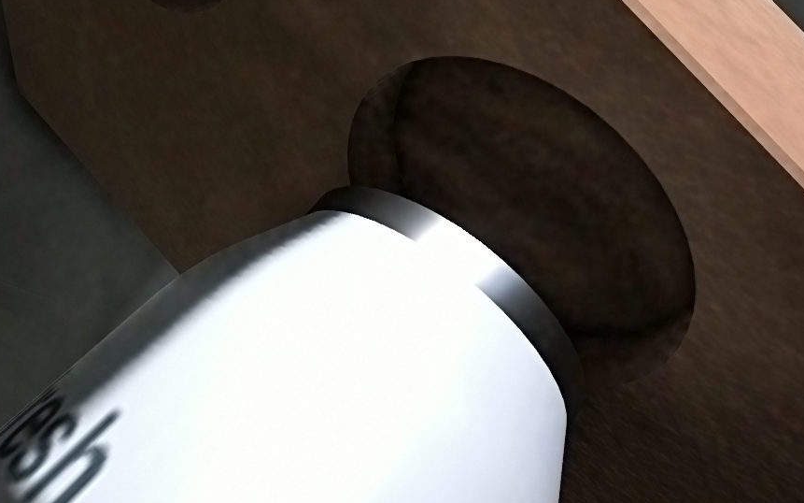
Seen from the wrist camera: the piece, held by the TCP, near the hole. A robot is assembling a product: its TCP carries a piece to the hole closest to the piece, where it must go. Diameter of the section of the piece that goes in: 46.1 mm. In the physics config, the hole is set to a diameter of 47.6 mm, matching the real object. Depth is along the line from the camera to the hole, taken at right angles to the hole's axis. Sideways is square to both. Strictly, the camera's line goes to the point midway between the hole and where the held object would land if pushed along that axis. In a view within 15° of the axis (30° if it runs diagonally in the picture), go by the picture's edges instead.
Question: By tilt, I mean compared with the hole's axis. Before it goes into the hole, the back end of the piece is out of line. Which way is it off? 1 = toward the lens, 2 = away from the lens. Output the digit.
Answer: 2
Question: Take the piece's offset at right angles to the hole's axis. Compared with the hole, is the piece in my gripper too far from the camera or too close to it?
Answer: It's too far from the camera.
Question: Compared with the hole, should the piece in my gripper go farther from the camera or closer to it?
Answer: It should go closer to the camera.
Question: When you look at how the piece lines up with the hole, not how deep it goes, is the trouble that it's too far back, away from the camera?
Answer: Yes
